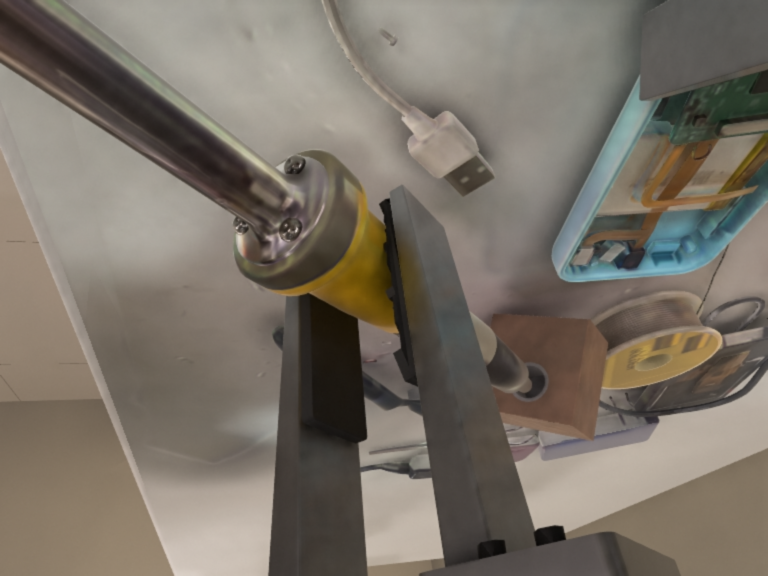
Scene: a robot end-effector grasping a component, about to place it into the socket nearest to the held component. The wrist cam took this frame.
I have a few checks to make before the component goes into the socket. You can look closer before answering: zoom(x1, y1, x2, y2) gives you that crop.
zoom(460, 320, 580, 440)
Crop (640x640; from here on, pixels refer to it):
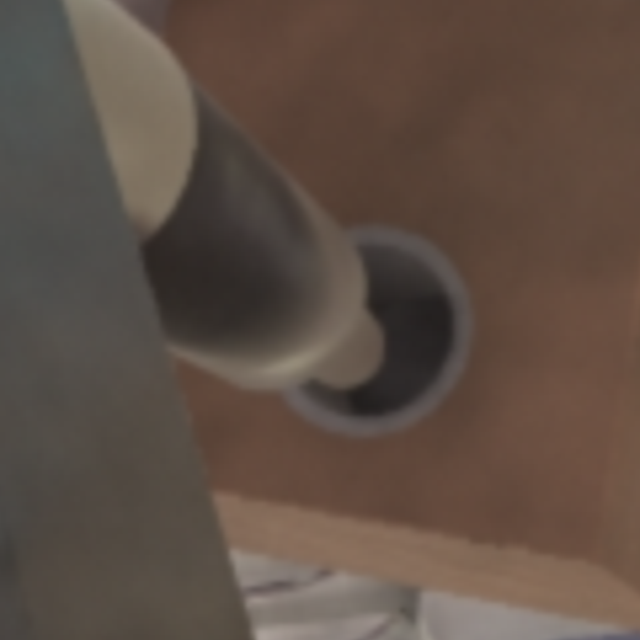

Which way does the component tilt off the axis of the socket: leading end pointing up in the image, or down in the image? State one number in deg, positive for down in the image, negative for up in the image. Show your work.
Leading end at (344, 347)
20 mm back along its center line: (231, 266)
If it were straight, that would be at (234, 265)
The difference has a component of 0.3 px down in the image
At about 14.17 px/mm, that's 0.3 / 14.17 = 0.0 mm
Its rear end leans asin(0.0 / 20) = 0° that way
Answer: 0

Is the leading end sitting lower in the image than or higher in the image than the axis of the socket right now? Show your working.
Leading end at (344, 347), socket at (365, 329)
Gap along the axis ≈ 17.7 mm
Pushed straight in, it lands at (429, 410)
Its miss has a component of 91.4 px down in the image
Scale that way ≈ 12.53 px/mm
Offset = 91.4 / 12.53 = 7.3 mm
Answer: lower

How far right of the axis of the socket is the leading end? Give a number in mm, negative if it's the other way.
4.1
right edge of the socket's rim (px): (453, 312)
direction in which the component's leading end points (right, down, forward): [0.57, 0.40, 0.72]
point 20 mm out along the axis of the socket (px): (266, 253)
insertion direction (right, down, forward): [0.56, 0.41, 0.72]
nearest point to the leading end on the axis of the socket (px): (279, 263)
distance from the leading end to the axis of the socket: 8.4 mm
